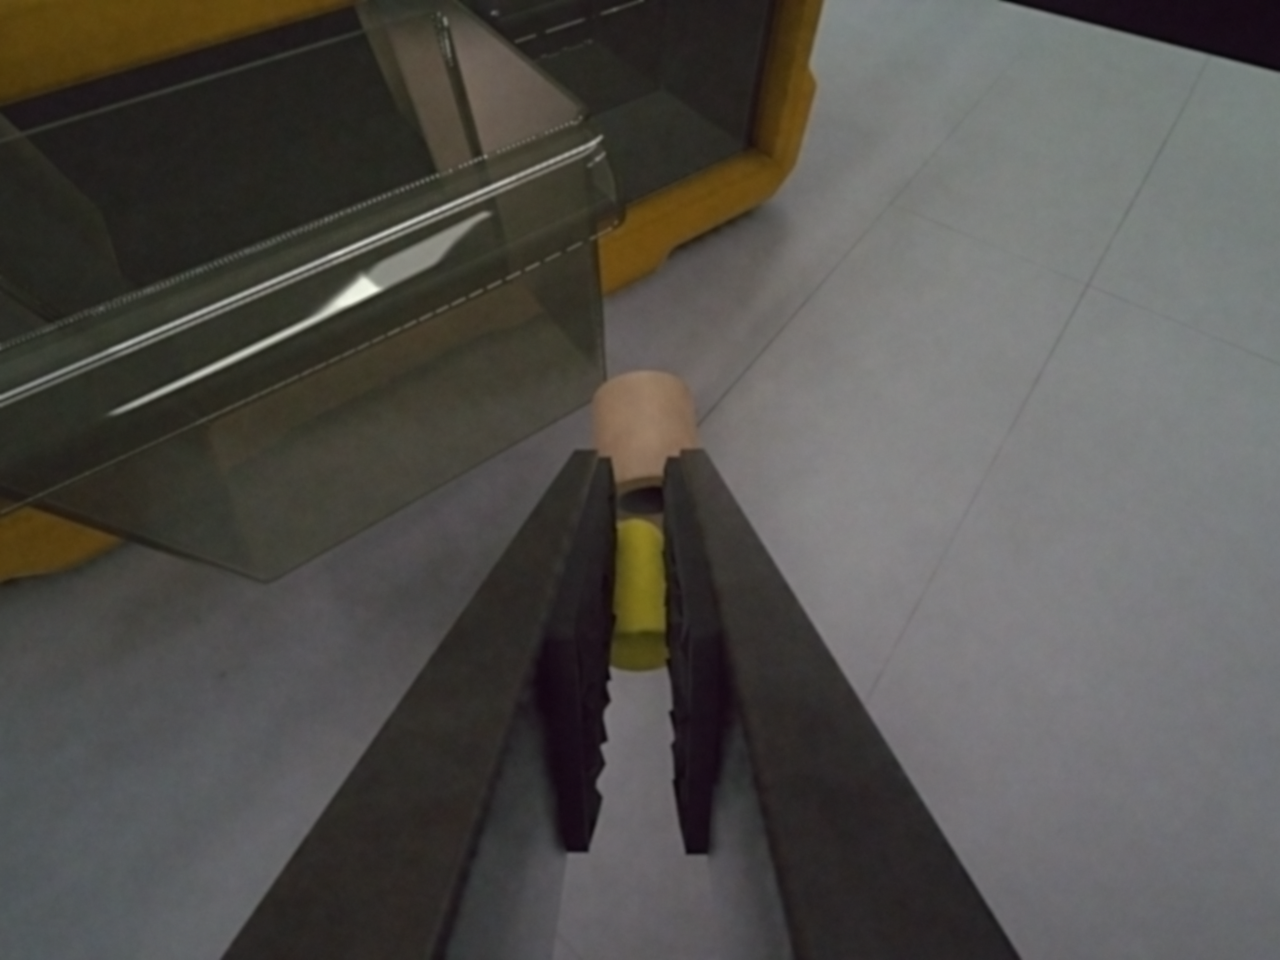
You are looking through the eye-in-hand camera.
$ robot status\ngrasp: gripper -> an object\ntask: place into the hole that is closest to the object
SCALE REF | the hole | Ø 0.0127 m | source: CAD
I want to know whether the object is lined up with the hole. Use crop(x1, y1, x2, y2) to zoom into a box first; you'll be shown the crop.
crop(430, 440, 730, 740)
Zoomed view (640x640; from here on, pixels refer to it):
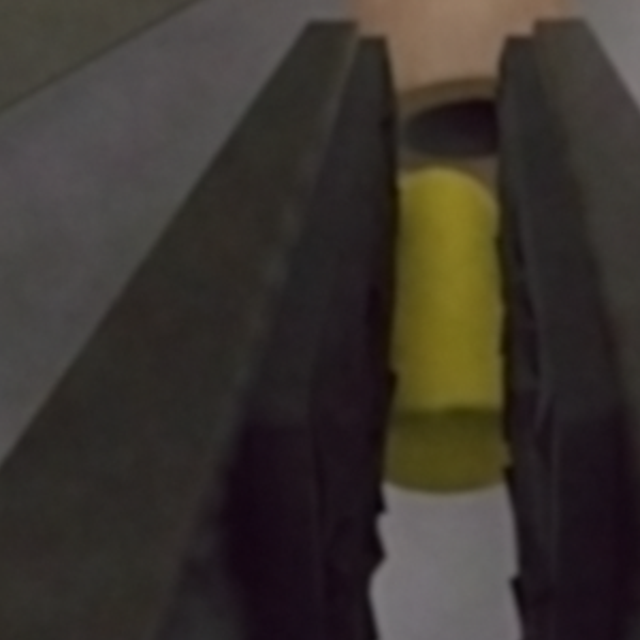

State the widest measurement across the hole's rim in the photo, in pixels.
140 px

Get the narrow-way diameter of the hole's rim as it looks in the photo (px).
59 px

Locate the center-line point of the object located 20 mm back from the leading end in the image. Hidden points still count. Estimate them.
[450, 398]

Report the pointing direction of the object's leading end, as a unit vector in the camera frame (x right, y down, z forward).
[-0.07, -0.68, 0.73]

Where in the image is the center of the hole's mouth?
[471, 130]

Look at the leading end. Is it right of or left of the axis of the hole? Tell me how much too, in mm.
Left, 4 mm

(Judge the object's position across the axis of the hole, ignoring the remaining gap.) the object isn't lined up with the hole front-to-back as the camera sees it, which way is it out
forward, toward the camera

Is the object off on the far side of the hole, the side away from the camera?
No

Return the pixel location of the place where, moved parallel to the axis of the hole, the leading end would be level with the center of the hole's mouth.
[428, 117]

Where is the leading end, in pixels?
[433, 186]

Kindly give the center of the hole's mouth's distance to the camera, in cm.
9.5 cm

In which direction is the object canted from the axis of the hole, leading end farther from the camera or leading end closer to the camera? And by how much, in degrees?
Farther, 19°

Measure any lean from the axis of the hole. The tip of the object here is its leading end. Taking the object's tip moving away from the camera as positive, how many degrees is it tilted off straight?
19°

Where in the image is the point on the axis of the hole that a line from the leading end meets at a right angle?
[477, 196]

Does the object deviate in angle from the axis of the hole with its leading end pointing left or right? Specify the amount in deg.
Left, 1°
